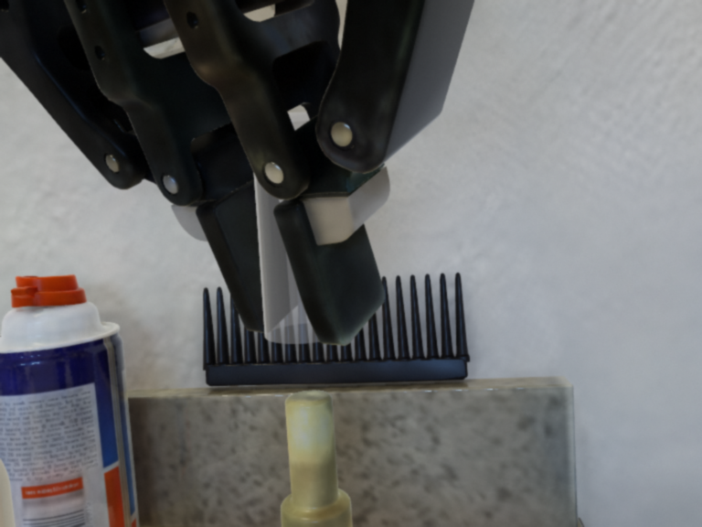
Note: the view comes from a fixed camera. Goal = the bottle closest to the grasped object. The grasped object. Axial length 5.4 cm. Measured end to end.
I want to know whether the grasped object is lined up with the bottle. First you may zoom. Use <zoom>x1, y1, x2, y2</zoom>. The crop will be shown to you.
<zoom>230, 300, 360, 430</zoom>
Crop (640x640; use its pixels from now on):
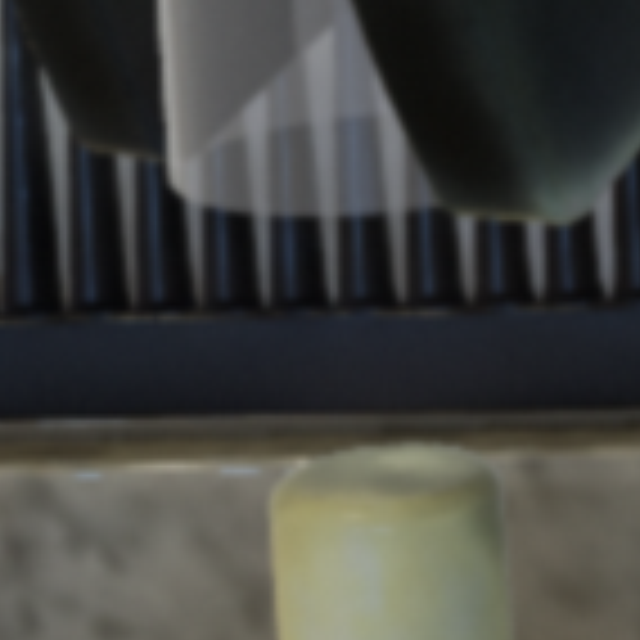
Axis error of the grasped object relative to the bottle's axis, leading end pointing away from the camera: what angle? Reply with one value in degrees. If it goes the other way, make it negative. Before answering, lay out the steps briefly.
If it were straight, the grasped object would be seen about 79° from end-on
It's seen about 76° from end-on
Its rear end leans 79 - 76 = 3° nearer to the camera, so its leading end points further from the camera
So: +3
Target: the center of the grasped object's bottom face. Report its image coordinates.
(375, 161)
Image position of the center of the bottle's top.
(385, 473)
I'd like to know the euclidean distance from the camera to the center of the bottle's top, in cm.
14.5 cm
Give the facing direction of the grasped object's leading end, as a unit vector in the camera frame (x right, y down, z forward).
[0.07, 0.99, 0.13]
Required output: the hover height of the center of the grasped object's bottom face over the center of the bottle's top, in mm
15.9 mm
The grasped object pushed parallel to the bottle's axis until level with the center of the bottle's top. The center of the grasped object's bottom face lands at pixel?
(396, 458)
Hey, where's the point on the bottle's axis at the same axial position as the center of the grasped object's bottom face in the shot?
(363, 171)
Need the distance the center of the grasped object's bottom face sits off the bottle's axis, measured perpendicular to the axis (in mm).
2.4 mm
